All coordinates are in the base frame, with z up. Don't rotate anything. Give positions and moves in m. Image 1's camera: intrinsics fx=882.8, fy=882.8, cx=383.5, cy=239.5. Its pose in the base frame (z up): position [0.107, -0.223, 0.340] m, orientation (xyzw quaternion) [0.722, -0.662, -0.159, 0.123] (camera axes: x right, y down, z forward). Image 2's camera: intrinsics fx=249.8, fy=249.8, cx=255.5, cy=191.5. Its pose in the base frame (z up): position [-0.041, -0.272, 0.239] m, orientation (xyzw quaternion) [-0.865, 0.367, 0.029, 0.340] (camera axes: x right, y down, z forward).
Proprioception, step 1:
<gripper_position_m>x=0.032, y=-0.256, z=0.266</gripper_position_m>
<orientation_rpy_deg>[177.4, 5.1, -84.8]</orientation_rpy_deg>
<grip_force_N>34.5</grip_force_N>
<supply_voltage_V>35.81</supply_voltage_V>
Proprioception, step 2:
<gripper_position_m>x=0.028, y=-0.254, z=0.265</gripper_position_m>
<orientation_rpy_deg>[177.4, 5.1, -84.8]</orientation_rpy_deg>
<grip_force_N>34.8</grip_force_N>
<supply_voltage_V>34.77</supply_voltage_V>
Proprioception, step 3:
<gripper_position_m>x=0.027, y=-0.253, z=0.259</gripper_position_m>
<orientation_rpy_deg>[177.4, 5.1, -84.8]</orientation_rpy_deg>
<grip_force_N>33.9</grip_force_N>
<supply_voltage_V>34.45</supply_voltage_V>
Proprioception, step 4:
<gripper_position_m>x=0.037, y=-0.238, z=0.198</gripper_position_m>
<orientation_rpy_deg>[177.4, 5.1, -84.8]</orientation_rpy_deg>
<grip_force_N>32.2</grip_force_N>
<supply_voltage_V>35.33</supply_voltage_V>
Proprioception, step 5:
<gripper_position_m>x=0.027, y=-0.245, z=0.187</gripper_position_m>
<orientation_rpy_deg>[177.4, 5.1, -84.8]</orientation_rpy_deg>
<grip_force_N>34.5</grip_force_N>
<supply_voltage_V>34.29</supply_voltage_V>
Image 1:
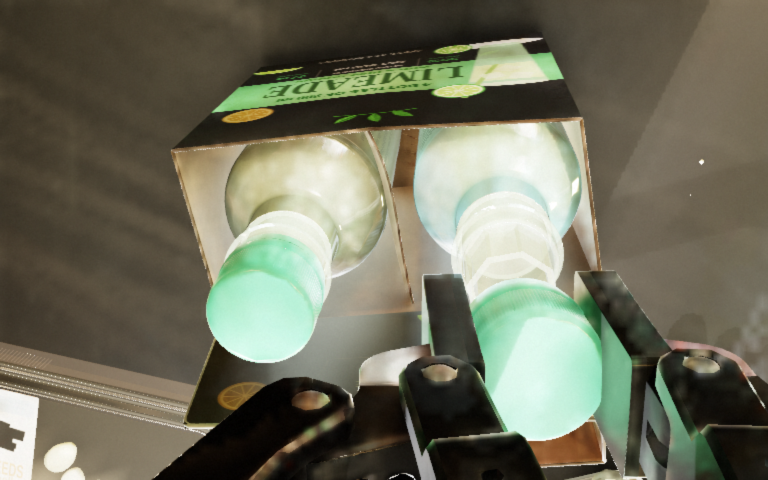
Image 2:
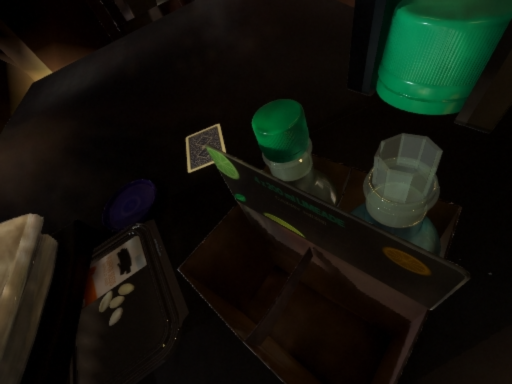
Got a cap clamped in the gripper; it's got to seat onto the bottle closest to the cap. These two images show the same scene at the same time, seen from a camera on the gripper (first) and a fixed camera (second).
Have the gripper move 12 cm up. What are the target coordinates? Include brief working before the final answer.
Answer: Now at x=0.027, y=-0.245, z=0.187
Move by x=0.000, y=0.000, z=0.120
x: 0.027 + 0.000 = 0.027
y: -0.245 + 0.000 = -0.245
z: 0.187 + 0.120 = 0.307
Final answer: x=0.027, y=-0.245, z=0.307

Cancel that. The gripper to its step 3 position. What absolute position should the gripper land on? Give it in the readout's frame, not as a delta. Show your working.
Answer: Now at x=0.027, y=-0.245, z=0.187
Move by x=0.000, y=-0.008, z=0.072
x: 0.027 + 0.000 = 0.027
y: -0.245 - 0.008 = -0.253
z: 0.187 + 0.072 = 0.259
Final answer: x=0.027, y=-0.253, z=0.259
